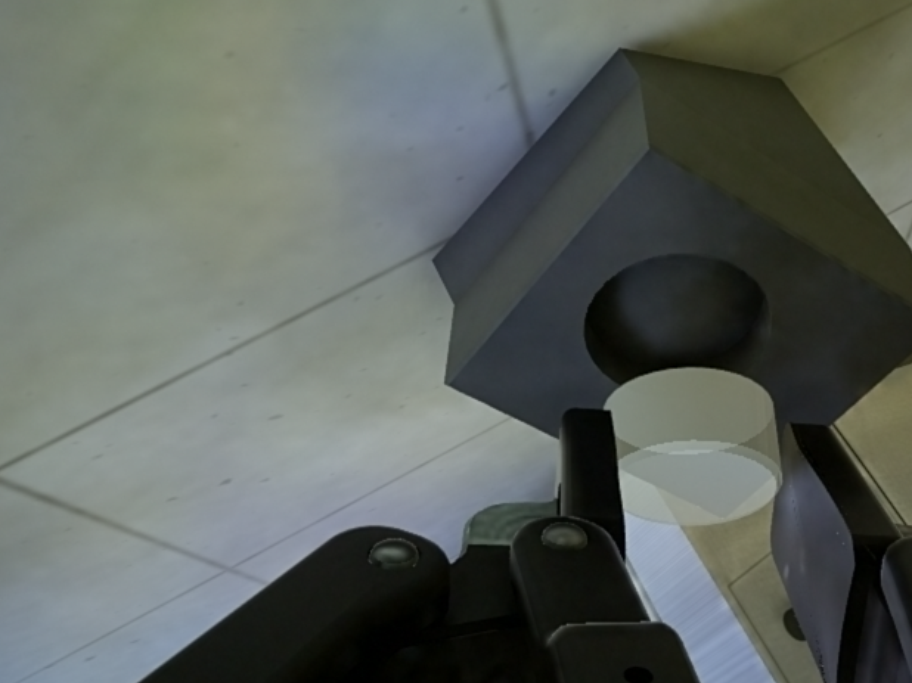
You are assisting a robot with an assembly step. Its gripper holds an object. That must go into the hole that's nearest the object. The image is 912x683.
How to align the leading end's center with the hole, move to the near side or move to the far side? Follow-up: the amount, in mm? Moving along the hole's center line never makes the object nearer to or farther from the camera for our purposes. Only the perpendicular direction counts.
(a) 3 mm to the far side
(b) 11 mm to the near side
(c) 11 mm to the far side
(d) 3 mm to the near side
b
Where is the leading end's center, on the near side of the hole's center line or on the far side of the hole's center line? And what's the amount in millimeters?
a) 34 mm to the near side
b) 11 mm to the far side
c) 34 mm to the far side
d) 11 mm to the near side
b
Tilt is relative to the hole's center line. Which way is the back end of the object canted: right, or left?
It's canted left.
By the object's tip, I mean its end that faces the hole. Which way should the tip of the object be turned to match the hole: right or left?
Left
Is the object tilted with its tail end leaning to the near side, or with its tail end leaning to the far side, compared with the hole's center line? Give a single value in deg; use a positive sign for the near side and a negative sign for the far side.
-15
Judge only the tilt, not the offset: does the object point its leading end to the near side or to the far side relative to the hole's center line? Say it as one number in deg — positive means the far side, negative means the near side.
-15
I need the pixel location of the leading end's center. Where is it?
x=687, y=413
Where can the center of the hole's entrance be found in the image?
x=677, y=329
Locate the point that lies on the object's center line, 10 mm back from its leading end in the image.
x=691, y=471
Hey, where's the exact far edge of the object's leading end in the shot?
x=695, y=454
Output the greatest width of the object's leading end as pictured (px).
171 px
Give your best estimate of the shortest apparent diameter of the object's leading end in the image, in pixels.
86 px
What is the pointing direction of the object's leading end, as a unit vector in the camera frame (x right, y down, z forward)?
[0.01, -0.74, 0.67]
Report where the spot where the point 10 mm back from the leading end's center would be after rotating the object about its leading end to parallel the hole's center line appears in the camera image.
x=694, y=461
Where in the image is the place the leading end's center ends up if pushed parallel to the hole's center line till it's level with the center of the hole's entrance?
x=683, y=379
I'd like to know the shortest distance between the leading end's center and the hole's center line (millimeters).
11 mm
